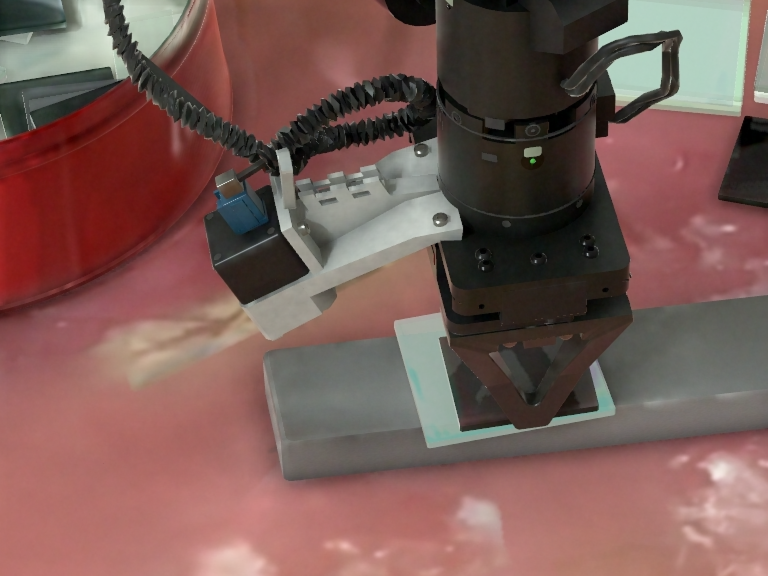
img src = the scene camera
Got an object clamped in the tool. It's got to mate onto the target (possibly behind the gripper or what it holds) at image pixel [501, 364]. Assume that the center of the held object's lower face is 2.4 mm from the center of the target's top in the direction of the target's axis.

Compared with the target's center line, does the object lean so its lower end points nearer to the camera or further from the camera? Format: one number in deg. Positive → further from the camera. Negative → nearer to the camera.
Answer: 0
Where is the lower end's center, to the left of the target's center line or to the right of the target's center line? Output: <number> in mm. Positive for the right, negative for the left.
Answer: 7
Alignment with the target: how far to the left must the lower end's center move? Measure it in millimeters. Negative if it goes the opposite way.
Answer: 7
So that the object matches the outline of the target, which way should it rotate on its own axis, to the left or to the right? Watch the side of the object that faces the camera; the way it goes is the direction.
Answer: right
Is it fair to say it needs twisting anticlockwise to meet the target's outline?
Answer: Yes
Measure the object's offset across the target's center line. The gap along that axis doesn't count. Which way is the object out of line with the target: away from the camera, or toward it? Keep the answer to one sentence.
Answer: It is out of line toward the camera.
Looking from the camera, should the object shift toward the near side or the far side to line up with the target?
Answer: Far side
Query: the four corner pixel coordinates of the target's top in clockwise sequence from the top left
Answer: (389, 320), (571, 288), (617, 410), (427, 443)
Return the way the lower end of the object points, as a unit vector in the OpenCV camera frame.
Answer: [0.03, 0.72, 0.69]
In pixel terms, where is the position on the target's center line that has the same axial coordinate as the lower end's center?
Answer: (501, 360)
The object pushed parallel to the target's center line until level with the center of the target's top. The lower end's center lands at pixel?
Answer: (519, 380)
